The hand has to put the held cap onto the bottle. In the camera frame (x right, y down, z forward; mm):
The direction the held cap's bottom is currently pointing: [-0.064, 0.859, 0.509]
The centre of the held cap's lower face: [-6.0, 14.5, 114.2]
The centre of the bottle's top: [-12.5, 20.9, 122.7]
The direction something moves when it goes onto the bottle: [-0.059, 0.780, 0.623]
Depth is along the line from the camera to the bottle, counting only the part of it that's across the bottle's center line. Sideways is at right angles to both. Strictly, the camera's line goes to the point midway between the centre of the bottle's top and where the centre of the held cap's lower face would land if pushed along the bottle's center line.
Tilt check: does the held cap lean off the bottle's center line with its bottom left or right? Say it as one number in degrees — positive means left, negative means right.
0.7
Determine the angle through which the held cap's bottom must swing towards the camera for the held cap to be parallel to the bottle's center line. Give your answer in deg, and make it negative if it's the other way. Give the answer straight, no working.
-7.9
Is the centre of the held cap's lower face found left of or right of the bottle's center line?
right
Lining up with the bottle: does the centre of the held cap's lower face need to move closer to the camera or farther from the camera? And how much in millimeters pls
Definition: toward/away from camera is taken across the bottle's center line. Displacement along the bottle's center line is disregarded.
farther, 2.9 mm
